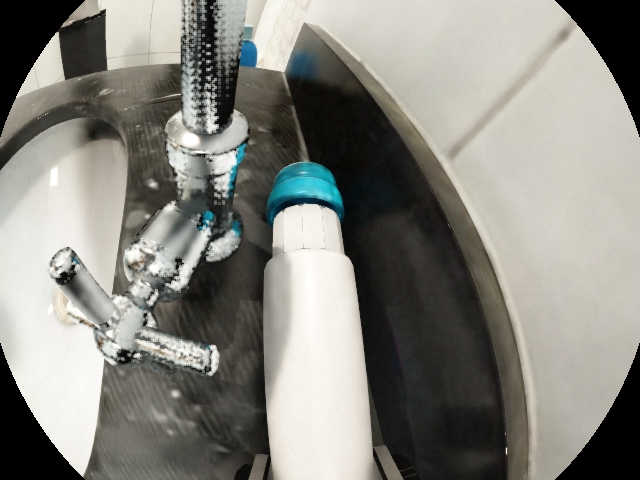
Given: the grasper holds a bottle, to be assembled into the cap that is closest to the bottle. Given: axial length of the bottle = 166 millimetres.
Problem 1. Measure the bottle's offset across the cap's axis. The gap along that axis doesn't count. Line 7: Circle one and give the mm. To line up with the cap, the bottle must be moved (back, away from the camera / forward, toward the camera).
Forward, toward the camera, 1.8 mm
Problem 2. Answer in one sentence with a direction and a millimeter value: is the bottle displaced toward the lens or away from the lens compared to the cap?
It is displaced 1.8 mm away from the lens.
